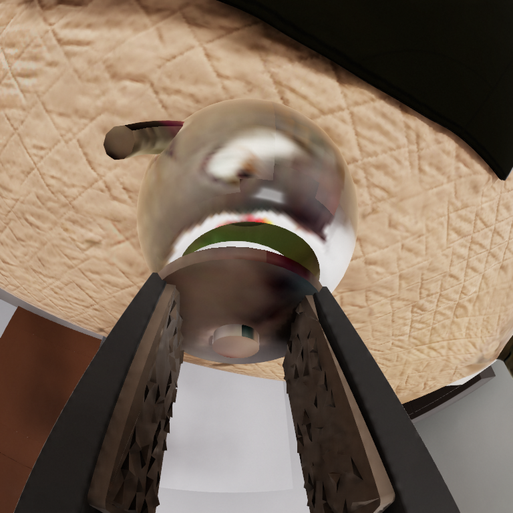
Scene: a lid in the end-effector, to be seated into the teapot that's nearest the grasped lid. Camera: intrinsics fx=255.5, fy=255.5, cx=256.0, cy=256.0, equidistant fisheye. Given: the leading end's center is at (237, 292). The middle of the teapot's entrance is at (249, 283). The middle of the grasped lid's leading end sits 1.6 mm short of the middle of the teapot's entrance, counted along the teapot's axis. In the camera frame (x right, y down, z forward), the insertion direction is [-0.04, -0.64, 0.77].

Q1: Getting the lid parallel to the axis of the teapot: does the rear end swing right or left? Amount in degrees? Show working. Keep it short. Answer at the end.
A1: Leading end at (237, 292)
10 mm back along its center line: (236, 321)
If it were straight, that would be at (237, 321)
The difference has a component of 0.6 px left
At about 4.0 px/mm, that's 0.6 / 4.0 = 0.2 mm
Its rear end leans asin(0.2 / 10) = 1° that way, so its leading end points right
Answer: 1 deg right
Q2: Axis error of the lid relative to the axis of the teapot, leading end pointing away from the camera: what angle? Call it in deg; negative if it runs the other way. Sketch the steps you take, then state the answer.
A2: Leading end at (237, 292)
10 mm back along its center line: (236, 321)
If it were straight, that would be at (237, 321)
The difference has a component of 0.4 px away from the camera
At about 2.33 px/mm, that's 0.4 / 2.33 = 0.2 mm
Its rear end leans asin(0.2 / 10) = 1° that way, so its leading end points towards the camera
Answer: -1
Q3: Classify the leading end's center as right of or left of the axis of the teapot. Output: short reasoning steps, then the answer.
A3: Leading end at (237, 292), teapot at (249, 283)
Gap along the axis ≈ 1.6 mm
Pushed straight in, it lands at (237, 288)
Its miss has a component of 11.5 px left
Scale that way ≈ 3.6 px/mm
Offset = 11.5 / 3.6 = 3.2 mm
Answer: Left
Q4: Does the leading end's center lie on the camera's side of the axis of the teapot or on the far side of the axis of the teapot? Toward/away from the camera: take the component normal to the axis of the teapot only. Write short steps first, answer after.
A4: Leading end at (237, 292), teapot at (249, 283)
Gap along the axis ≈ 1.6 mm
Pushed straight in, it lands at (237, 288)
Its miss has a component of 4.8 px away from the camera
Scale that way ≈ 2.5 px/mm
Offset = 4.8 / 2.5 = 1.9 mm
Answer: Far side
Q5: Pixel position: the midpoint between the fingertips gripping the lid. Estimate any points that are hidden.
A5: (236, 329)
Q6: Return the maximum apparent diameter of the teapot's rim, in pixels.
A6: 142
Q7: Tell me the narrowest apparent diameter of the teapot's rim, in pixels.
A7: 103
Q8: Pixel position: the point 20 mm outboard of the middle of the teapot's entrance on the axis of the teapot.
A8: (250, 346)
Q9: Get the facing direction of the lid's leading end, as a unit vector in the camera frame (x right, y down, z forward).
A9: [-0.02, -0.65, 0.76]
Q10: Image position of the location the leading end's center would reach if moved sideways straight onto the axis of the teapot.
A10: (249, 287)
